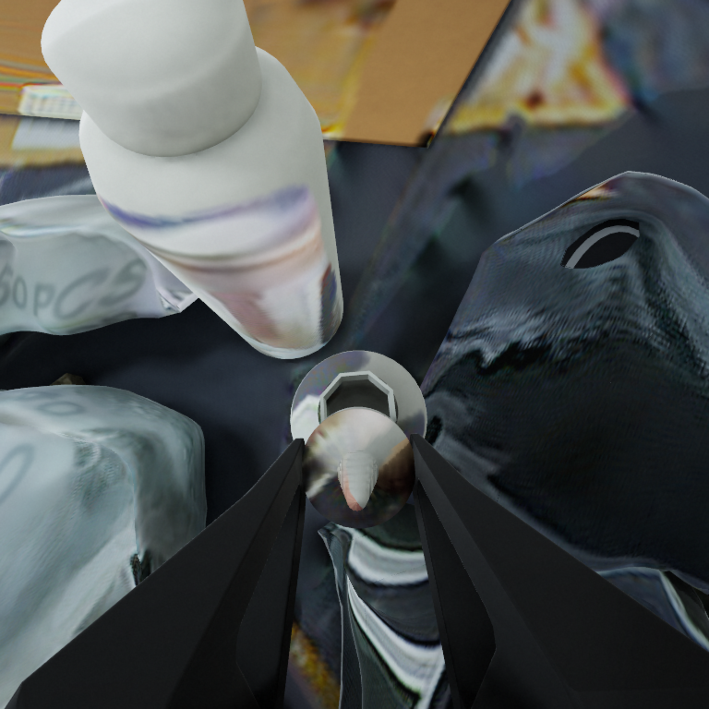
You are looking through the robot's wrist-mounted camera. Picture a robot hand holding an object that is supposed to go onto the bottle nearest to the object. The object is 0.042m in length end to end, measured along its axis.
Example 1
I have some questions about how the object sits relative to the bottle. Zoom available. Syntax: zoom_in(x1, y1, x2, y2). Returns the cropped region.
zoom_in(210, 280, 560, 630)
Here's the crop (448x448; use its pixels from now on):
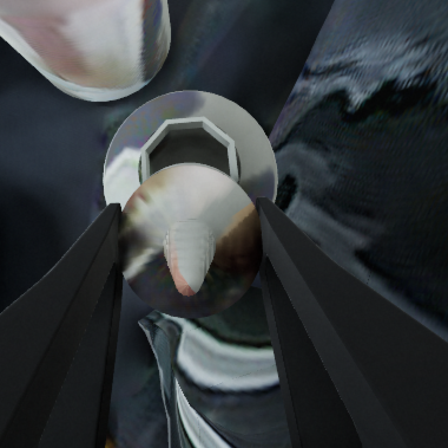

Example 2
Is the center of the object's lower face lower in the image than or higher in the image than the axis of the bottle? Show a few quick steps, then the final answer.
Leading end at x=189, y=228, bottle at x=189, y=164
Gap along the axis ≈ 5.4 mm
Pushed straight on, it lands at x=189, y=228
Its miss has a component of 63.7 px toward the bottom of the picture
Scale that way ≈ 3.42 px/mm
Offset = 63.7 / 3.42 = 18.6 mm
Final answer: lower

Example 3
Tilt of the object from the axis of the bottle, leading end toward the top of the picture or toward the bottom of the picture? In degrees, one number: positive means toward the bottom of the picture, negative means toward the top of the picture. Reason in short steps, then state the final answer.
Leading end at x=189, y=228
30 mm back along its center line: x=188, y=263
If it were straight, that would be at x=189, y=234
The difference has a component of 29.2 px toward the bottom of the picture
At about 5.1 px/mm, that's 29.2 / 5.1 = 5.7 mm
Its tail end leans asin(5.7 / 30) = 11° that way, so its leading end points toward the top of the picture
Final answer: -11

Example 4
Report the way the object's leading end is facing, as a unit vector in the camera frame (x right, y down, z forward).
[0.02, 0.09, 1.00]

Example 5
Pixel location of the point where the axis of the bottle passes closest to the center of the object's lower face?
x=189, y=162
